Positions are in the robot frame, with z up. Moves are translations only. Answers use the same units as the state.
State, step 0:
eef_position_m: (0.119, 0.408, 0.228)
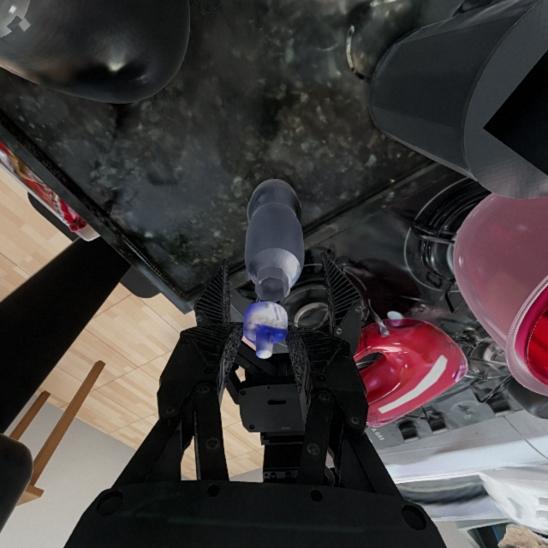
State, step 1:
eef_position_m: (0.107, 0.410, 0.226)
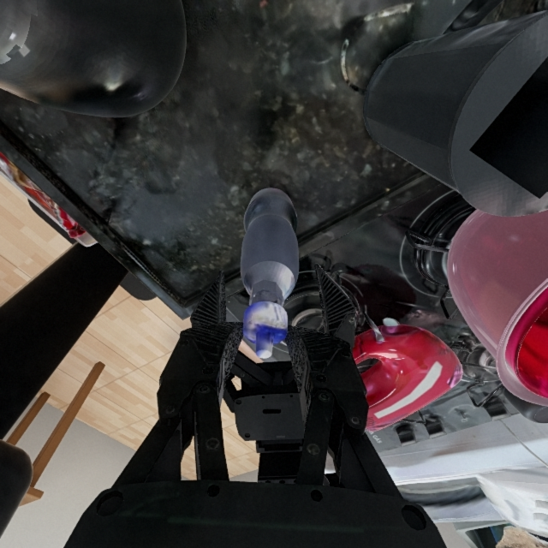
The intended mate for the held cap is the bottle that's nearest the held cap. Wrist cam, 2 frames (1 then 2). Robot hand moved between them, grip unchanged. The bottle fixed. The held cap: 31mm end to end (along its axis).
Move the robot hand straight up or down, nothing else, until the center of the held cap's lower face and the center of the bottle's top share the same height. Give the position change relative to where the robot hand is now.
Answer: (0.000, 0.000, -0.013)

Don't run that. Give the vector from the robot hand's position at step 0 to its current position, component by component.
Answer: (-0.012, 0.002, -0.002)

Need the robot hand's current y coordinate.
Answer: 0.410 m
